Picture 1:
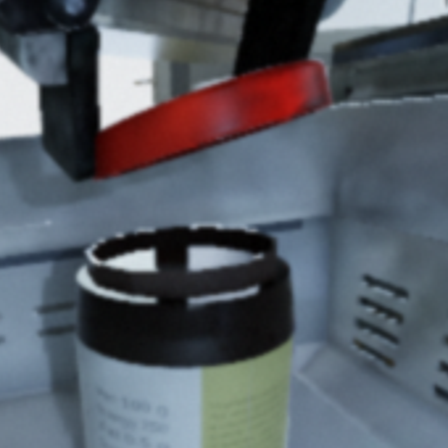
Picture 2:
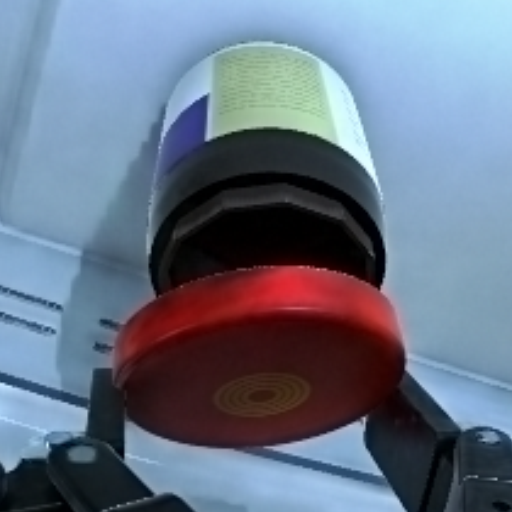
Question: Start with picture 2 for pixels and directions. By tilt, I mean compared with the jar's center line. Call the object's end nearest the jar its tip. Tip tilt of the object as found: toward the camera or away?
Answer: As found, the tip is tilted 13° toward the camera.
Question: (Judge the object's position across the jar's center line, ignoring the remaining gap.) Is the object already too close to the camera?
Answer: Yes
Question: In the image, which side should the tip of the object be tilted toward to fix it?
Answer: Right
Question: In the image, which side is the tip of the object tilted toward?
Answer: Left
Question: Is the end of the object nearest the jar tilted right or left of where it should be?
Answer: left
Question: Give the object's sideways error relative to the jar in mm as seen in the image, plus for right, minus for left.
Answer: -2.6 mm
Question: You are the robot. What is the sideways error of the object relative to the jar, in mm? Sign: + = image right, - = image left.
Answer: -2.6 mm
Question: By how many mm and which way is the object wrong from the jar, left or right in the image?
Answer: 2.6 mm left
